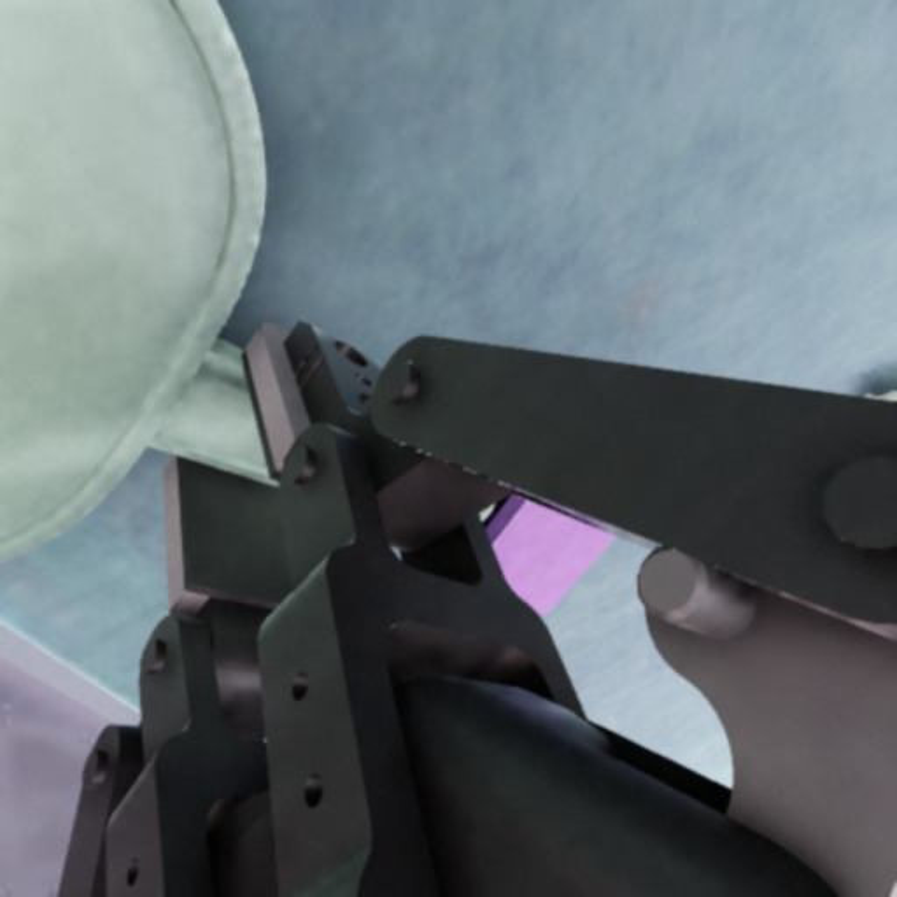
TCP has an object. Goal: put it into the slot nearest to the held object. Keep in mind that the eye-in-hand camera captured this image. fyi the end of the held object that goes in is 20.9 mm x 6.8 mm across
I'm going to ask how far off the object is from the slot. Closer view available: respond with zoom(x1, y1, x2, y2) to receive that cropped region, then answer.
zoom(390, 420, 570, 600)
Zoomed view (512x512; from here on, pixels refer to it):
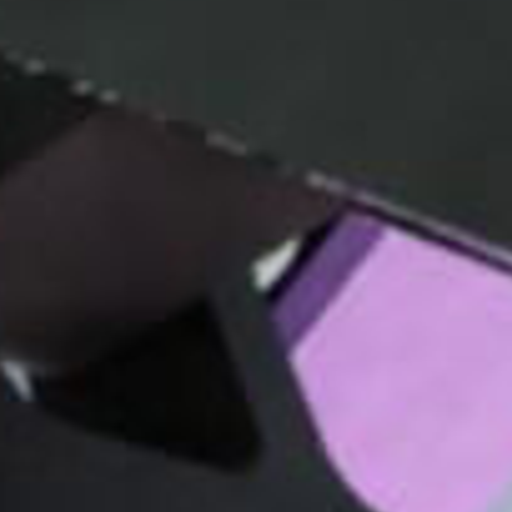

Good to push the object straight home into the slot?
Not yet. Tilt the object's back end 8° down in the image and 3° away from the camera, pivoting on its leading end. Then slide it straight in.
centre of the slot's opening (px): (269, 259)
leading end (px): (261, 256)
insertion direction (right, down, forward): [0.77, 0.19, 0.61]
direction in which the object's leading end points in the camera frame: [0.70, 0.33, 0.63]
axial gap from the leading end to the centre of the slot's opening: 1.4 mm
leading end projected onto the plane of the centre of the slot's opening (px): (273, 258)
